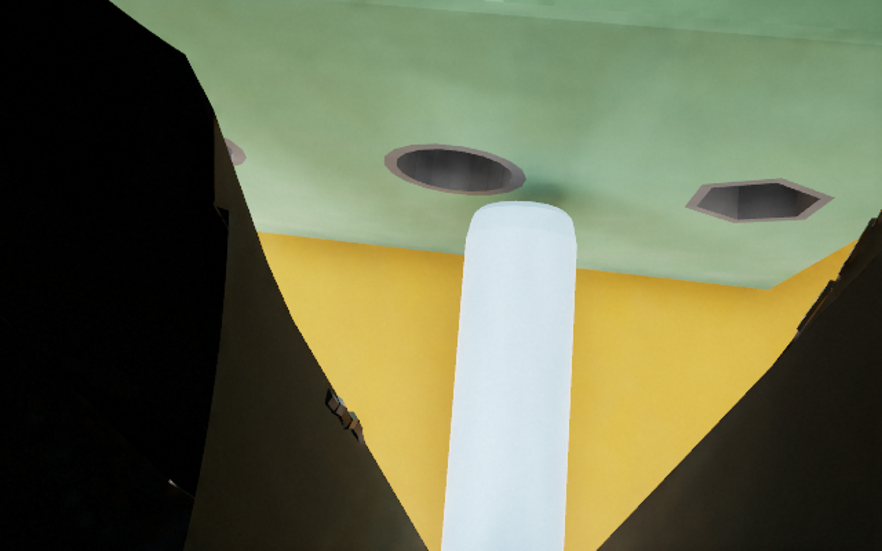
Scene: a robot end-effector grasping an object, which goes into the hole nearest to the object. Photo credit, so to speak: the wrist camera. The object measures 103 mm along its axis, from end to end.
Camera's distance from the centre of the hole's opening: 9.2 cm
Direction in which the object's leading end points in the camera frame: [0.08, -0.97, 0.21]
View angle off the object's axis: 72.9 deg
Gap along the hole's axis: 3.7 mm
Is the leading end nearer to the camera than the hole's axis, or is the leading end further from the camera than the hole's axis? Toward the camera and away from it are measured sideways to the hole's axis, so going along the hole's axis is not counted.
Further
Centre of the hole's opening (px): (454, 171)
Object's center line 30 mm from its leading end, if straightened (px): (493, 462)
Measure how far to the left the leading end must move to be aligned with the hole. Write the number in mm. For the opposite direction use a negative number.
9.0
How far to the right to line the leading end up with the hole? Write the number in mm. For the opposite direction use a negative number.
-9.0
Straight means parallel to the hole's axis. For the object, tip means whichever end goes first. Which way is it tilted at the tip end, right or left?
left
